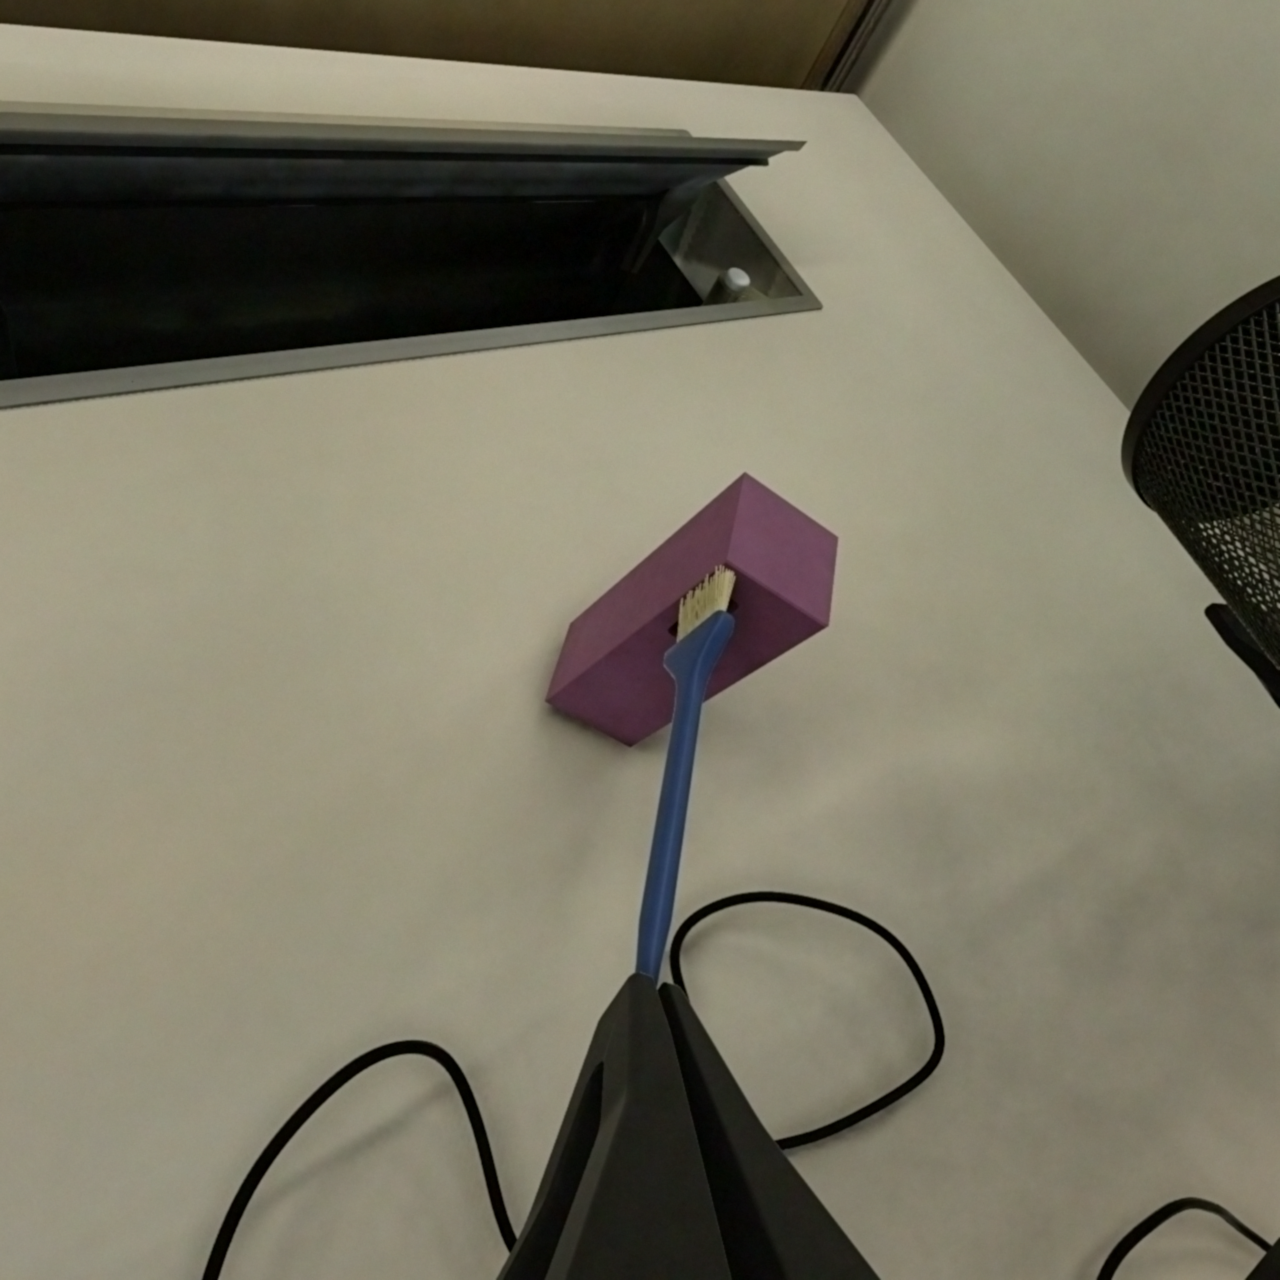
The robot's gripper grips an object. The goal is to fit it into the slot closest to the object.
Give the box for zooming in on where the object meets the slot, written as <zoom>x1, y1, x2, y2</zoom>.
<zoom>460, 380, 1000, 920</zoom>
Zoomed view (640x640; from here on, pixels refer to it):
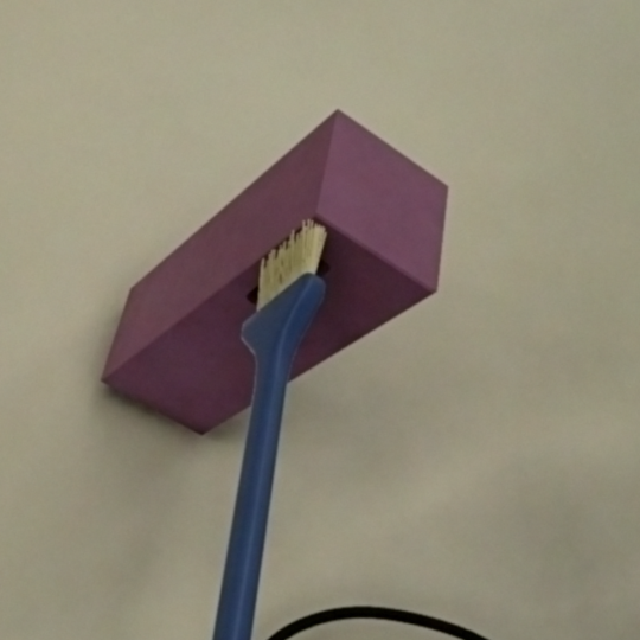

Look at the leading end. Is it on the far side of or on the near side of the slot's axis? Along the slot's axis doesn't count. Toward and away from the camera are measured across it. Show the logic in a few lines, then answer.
Leading end at [292, 246], slot at [287, 283]
Gap along the axis ≈ 2.8 mm
Pushed straight in, it lands at [294, 236]
Its miss has a component of 47.0 px to the near side
Scale that way ≈ 3.04 px/mm
Offset = 47.0 / 3.04 = 15.5 mm
So: near side

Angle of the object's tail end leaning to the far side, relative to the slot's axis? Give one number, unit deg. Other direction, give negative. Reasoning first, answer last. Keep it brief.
If it were straight, the object would be seen about 49° from end-on
It's seen about 43° from end-on
Its tail end leans 49 - 43 = 6° to the near side, so its leading end points to the far side
So: -6
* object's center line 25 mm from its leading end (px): [278, 334]
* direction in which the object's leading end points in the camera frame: [0.16, -0.71, 0.69]
